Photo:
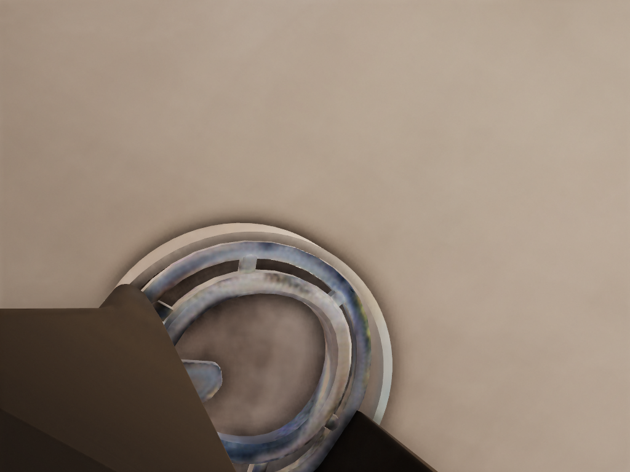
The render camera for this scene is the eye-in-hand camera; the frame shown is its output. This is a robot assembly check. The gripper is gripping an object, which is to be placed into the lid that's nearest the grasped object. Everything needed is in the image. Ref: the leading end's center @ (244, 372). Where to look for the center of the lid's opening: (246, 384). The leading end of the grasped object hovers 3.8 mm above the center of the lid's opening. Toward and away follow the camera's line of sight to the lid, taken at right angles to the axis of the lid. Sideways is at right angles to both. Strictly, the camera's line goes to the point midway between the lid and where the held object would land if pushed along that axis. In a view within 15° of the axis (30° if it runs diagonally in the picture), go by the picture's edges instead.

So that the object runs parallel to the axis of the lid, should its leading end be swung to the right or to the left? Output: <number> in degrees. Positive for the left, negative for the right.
-5
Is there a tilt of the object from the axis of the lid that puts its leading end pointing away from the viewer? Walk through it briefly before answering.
Leading end at (244, 372)
10 mm back along its center line: (262, 393)
If it were straight, that would be at (258, 400)
The difference has a component of 4.4 px toward the viewer
At about 6.81 px/mm, that's 4.4 / 6.81 = 0.6 mm
Its rear end leans asin(0.6 / 10) = 3° that way, so its leading end points away from the viewer
Answer: yes
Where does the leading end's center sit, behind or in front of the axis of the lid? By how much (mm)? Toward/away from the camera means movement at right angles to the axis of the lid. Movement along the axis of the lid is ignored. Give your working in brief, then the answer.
Leading end at (244, 372), lid at (246, 384)
Gap along the axis ≈ 3.8 mm
Pushed straight in, it lands at (240, 363)
Its miss has a component of 21.7 px toward the viewer
Scale that way ≈ 6.05 px/mm
Offset = 21.7 / 6.05 = 3.6 mm
Answer: 3.6 mm in front
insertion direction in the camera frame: [-0.27, -0.19, 0.94]
